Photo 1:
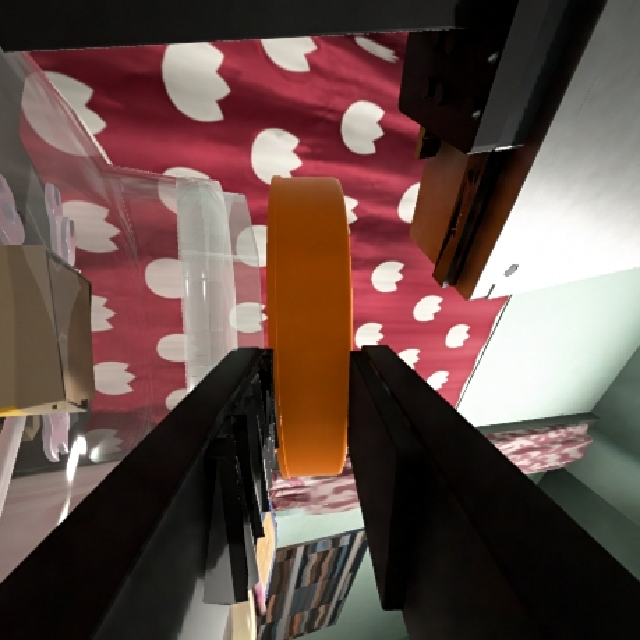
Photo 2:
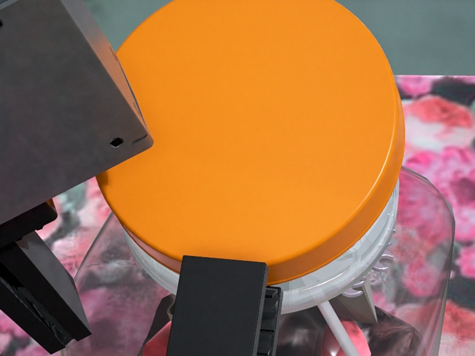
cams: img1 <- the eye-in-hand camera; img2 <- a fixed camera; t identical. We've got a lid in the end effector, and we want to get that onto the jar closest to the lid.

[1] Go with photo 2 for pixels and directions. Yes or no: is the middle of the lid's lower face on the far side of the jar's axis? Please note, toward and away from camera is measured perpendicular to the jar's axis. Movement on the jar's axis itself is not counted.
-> no
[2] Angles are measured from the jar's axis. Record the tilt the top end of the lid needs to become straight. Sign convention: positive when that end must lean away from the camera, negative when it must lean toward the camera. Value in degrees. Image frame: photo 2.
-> 18°
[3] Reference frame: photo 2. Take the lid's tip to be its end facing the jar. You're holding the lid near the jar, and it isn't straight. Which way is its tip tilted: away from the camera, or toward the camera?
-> away
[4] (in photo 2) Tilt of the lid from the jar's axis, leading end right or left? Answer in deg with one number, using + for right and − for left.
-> 9
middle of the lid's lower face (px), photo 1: x=284, y=337
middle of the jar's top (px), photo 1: x=236, y=340
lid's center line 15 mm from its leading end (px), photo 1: x=319, y=336
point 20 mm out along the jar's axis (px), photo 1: x=283, y=340
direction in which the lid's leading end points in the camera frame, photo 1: [-1.00, 0.02, -0.01]
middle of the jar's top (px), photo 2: x=256, y=169
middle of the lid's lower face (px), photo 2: x=250, y=139
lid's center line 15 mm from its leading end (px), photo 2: x=242, y=123
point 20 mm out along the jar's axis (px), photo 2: x=255, y=135
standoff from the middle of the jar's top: 19.6 mm
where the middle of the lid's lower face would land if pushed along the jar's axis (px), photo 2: x=251, y=172
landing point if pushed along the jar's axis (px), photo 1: x=236, y=337
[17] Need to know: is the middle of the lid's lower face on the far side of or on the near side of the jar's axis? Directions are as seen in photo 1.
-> near side
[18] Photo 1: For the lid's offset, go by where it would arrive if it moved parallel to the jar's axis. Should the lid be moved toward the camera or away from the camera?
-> away from the camera
